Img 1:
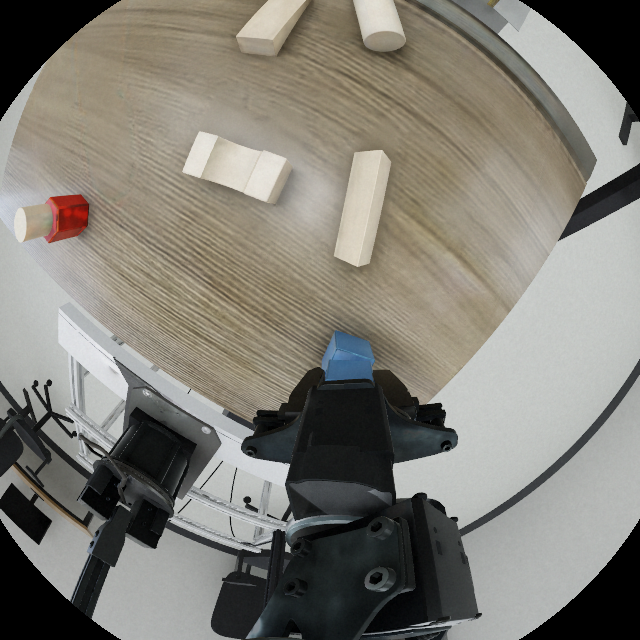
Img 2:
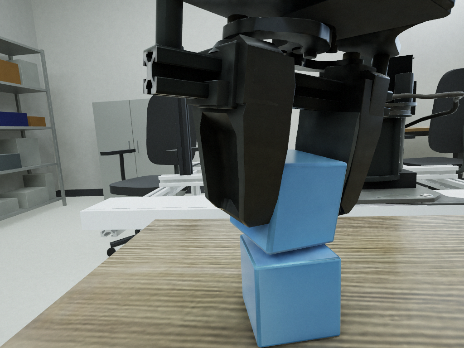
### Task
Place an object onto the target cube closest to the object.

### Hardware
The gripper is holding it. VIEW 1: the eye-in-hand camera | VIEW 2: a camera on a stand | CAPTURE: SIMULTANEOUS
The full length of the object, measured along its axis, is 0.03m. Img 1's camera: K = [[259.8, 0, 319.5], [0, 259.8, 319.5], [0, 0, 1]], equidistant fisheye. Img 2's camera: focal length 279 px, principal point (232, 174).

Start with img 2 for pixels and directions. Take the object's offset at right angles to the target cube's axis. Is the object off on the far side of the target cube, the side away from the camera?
Yes
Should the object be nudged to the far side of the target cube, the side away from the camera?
No
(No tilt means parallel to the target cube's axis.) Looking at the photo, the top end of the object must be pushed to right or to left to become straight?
left
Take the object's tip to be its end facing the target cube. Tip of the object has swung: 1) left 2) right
1
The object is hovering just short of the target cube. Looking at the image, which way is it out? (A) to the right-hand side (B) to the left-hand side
B
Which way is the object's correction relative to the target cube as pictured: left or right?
Right
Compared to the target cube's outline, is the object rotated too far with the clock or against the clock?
against
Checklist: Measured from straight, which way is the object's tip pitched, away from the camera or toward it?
The tip is pitched 3.1° away from the camera.
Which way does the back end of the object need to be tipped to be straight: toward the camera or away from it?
The back end needs to be tipped away from the camera.
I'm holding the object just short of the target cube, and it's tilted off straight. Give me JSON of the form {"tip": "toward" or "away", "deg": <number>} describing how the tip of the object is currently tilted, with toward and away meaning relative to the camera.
{"tip": "away", "deg": 3.1}
